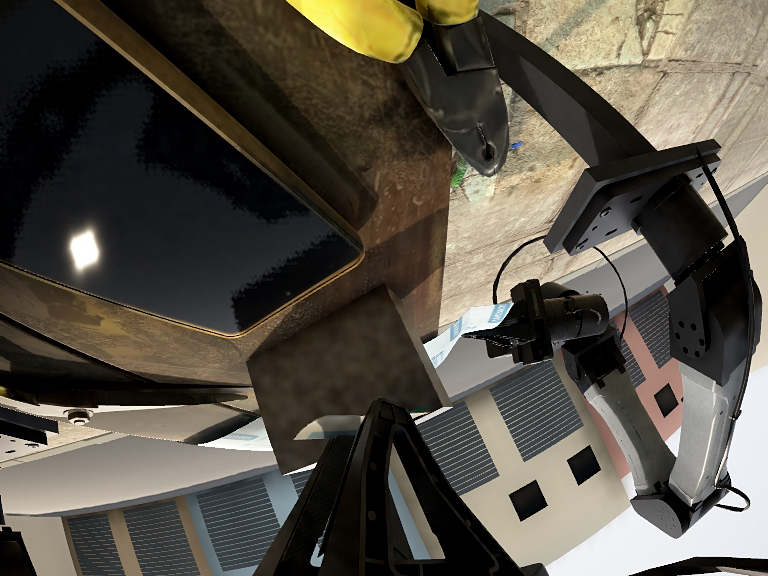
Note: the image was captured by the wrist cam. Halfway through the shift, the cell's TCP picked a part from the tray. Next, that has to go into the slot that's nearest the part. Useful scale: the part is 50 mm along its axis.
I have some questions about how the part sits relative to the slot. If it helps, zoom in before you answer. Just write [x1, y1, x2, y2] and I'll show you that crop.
[250, 300, 520, 570]
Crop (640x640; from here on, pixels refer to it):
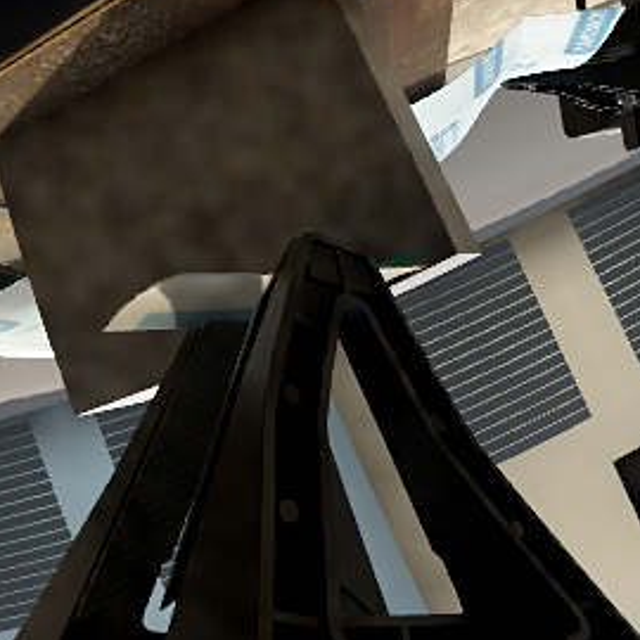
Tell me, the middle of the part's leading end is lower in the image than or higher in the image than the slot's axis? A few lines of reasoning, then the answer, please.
Leading end at [380, 287], slot at [370, 275]
Gap along the axis ≈ 28.2 mm
Pushed straight in, it lands at [415, 283]
Its miss has a component of 8.7 px toward the bottom of the picture
Scale that way ≈ 4.69 px/mm
Offset = 8.7 / 4.69 = 1.9 mm
So: lower
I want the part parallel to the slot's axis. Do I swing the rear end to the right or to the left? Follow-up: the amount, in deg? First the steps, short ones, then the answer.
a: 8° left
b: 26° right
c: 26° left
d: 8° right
Leading end at [380, 287]
50 mm back along its center line: [139, 299]
If it were straight, that would be at [274, 299]
The difference has a component of 153.5 px to the left
At about 6.89 px/mm, that's 153.5 / 6.89 = 22.3 mm
Its rear end leans asin(22.3 / 50) = 26° that way, so its leading end points to the right
So: b
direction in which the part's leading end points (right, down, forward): [0.71, 0.21, 0.67]
